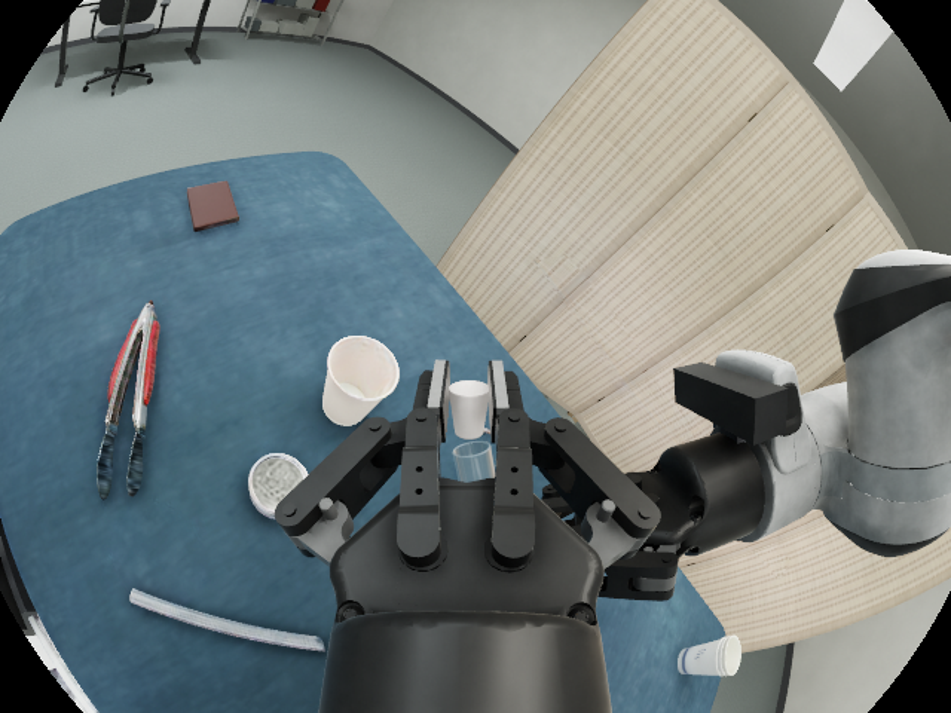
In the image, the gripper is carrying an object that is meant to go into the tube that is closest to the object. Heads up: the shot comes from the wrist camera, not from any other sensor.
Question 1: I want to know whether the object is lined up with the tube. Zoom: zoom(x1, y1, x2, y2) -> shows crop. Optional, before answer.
zoom(390, 340, 540, 490)
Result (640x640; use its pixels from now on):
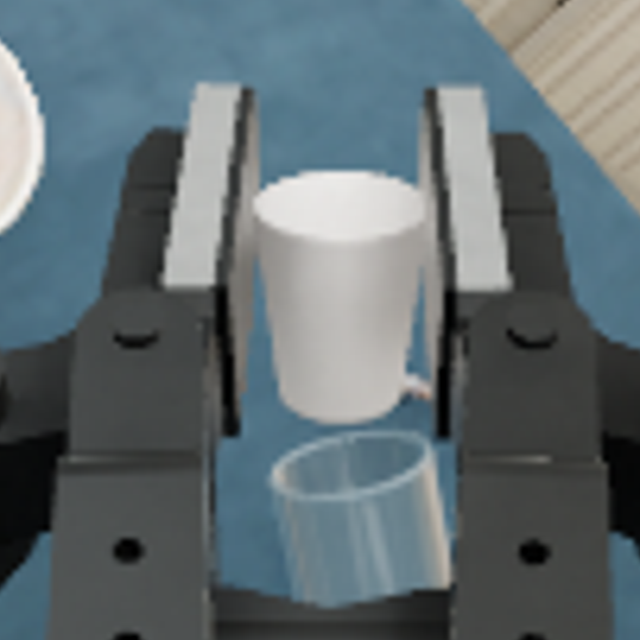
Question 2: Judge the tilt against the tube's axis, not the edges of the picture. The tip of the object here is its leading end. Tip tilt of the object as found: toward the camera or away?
As found, the tip is tilted 11° away from the camera.
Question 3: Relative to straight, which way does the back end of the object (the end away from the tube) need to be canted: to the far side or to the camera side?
Far side
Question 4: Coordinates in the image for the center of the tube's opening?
(349, 460)
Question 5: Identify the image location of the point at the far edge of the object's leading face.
(336, 366)
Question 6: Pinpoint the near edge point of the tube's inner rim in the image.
(355, 488)
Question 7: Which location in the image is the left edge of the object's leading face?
(278, 397)
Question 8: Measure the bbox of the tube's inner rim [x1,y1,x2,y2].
[277, 431, 422, 491]
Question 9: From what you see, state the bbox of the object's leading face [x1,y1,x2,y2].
[279, 366, 402, 426]
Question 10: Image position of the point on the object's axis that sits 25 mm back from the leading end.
(341, 210)
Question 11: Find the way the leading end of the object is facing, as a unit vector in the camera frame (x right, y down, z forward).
[-0.01, 0.95, 0.30]
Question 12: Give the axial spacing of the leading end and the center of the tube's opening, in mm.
9 mm
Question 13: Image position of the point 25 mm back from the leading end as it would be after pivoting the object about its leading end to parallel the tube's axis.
(303, 202)
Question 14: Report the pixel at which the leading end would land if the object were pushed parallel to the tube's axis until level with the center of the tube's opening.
(353, 460)
